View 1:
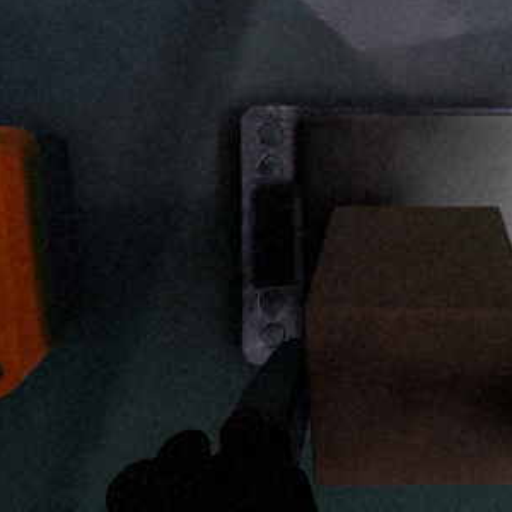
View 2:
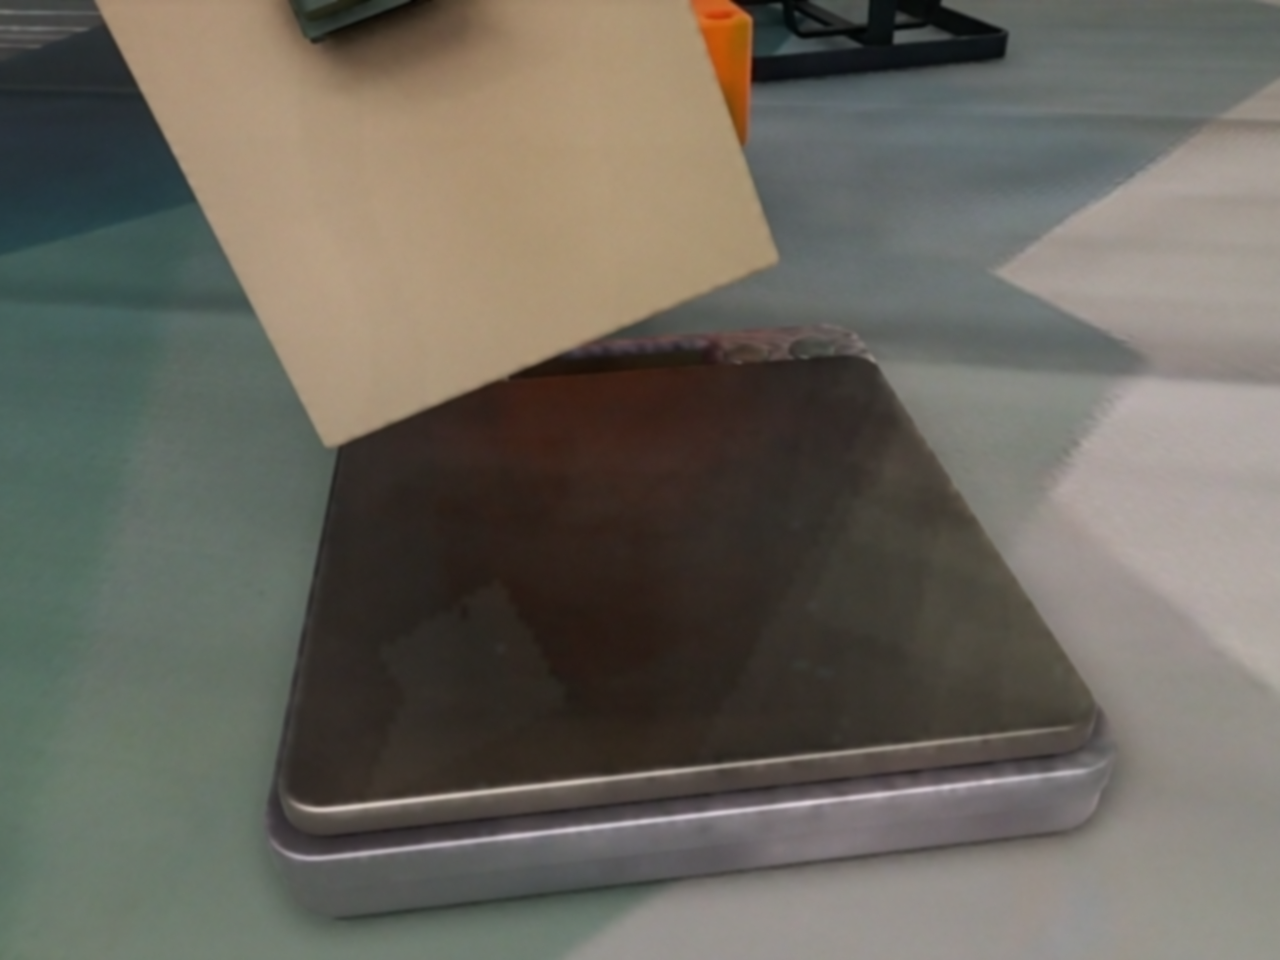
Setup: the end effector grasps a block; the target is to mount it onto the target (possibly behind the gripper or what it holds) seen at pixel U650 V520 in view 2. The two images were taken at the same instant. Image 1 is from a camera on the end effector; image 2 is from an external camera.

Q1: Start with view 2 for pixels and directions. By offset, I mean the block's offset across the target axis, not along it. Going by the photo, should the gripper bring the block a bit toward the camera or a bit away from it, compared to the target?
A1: A bit toward the camera, 10 mm.

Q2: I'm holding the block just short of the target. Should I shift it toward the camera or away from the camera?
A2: I should shift it toward the camera.

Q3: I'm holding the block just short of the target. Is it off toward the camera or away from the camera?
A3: It's off away from the camera.

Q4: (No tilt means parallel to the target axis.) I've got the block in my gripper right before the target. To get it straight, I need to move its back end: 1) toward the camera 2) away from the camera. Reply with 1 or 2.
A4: 1

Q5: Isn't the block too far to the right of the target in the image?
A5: No

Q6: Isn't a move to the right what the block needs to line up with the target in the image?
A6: Yes

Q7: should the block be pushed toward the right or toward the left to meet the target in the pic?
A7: toward the right

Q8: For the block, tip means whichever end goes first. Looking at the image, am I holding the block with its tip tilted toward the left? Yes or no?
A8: No
